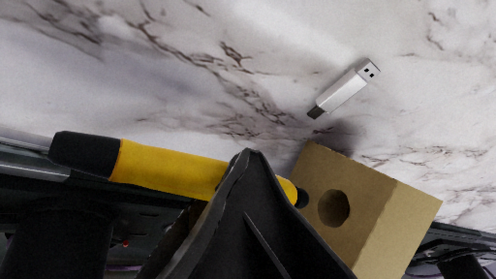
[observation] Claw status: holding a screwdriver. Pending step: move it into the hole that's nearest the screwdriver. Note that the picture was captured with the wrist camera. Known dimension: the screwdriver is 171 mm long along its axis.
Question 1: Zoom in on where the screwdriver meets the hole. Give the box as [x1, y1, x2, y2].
[260, 130, 360, 230]
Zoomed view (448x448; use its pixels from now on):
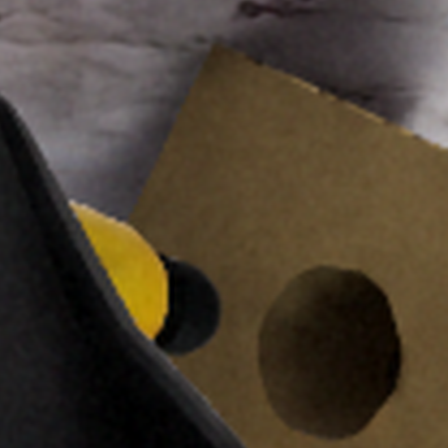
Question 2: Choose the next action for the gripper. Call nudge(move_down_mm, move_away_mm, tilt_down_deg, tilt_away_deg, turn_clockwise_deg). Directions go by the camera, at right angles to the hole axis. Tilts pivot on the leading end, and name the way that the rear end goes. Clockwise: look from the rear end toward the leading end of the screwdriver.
nudge(0.2, -7.7, -2, 1, 0)
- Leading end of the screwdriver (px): (198,312)
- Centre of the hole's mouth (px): (325,350)
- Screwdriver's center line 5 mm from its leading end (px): (172,307)
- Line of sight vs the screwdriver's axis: 42.7°
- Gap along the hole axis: 16.4 mm
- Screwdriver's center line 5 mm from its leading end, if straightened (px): (172,305)
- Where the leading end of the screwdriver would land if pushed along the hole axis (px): (280,336)
